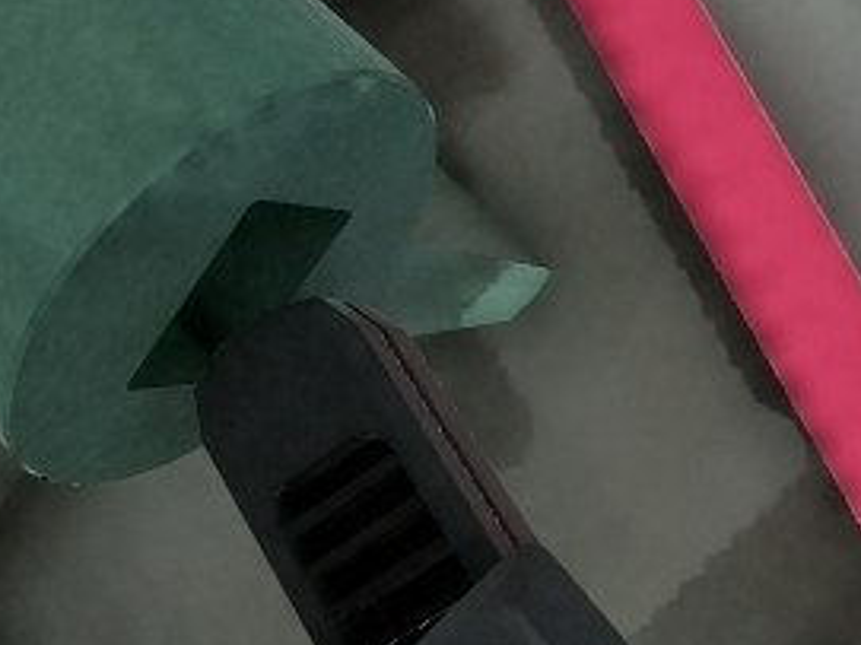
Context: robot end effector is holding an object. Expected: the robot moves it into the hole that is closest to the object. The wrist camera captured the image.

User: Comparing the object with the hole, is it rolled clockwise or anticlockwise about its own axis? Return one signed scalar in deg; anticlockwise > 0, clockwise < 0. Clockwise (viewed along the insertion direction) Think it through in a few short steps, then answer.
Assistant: Across its leading end, its midline runs from (225, 368) to (325, 292)
Matched to the hole, that would run from (230, 368) to (320, 291)
So it's rolled about 8° clockwise
Answer: -8
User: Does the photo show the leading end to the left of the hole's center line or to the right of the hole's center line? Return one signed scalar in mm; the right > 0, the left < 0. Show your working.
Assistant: Leading end at (274, 331), hole at (242, 298)
Gap along the axis ≈ 5.2 mm
Pushed straight in, it lands at (244, 298)
Its miss has a component of 1.6 px to the right
Scale that way ≈ 9.26 px/mm
Offset = 1.6 / 9.26 = 0.2 mm
Answer: 0.2
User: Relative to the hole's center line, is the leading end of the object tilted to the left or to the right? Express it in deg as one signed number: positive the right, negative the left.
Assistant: 12
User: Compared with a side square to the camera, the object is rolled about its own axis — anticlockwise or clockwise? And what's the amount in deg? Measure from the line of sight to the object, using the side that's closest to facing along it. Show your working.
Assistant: Across its leading end, its midline runs from (225, 368) to (325, 292)
Square to the camera, that would run from (216, 365) to (332, 297)
So it's rolled about 22° anticlockwise
Answer: Anticlockwise, 22°
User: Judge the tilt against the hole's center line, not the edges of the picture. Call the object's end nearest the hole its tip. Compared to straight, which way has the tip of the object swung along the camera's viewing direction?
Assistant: Toward the camera
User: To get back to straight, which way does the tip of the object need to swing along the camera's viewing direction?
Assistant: Away from the camera
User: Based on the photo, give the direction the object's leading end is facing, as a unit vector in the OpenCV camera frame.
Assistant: [-0.50, -0.83, 0.27]
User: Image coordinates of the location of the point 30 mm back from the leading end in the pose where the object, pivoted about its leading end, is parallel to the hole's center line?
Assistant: (468, 537)
